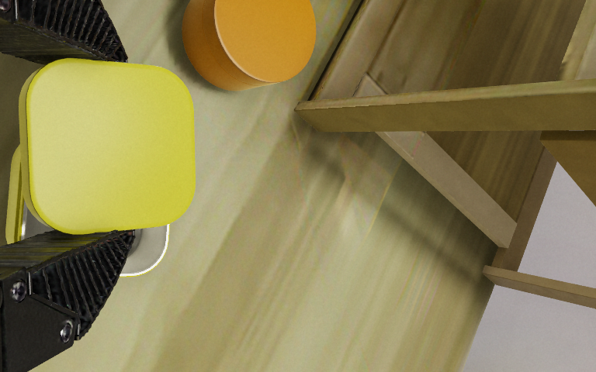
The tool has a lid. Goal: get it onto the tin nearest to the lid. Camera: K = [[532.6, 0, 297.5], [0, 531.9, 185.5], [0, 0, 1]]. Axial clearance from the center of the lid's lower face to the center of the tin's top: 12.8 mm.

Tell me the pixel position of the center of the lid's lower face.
(108, 147)
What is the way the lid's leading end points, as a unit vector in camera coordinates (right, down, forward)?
[-0.62, -0.04, 0.78]
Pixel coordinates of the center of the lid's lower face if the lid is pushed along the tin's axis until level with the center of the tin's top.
(98, 148)
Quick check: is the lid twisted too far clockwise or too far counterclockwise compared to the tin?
counterclockwise
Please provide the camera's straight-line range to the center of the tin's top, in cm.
20.8 cm
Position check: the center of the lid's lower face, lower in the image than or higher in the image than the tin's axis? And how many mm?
20.7 mm higher
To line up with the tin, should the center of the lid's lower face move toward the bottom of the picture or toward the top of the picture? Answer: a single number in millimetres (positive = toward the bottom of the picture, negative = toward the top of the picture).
20.7
